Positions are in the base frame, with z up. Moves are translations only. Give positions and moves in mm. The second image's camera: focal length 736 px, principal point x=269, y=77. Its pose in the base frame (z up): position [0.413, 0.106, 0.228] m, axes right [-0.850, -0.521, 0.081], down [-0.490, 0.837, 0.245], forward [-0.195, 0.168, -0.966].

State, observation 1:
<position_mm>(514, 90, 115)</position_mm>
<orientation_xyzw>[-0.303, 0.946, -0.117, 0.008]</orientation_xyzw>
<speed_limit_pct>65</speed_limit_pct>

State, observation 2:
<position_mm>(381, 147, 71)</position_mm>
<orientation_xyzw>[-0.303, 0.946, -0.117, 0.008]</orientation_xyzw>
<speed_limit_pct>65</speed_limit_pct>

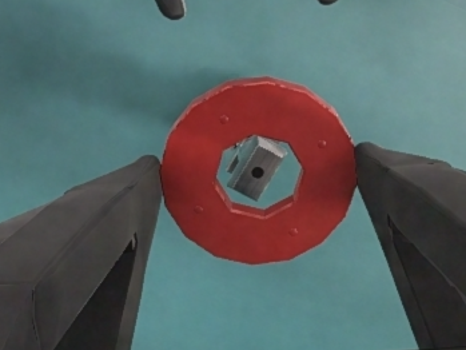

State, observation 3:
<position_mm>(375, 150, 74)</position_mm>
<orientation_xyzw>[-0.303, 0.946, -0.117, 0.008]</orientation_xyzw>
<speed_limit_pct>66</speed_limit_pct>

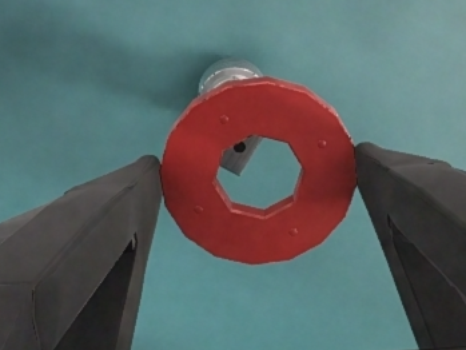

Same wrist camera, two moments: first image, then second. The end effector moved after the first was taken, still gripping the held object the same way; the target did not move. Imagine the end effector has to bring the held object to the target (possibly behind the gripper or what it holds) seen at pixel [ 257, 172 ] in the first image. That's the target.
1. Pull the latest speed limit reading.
66%

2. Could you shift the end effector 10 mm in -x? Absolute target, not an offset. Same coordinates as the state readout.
(365, 150, 74)

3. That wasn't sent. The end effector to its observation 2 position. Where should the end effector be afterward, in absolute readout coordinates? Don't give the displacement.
(381, 147, 71)
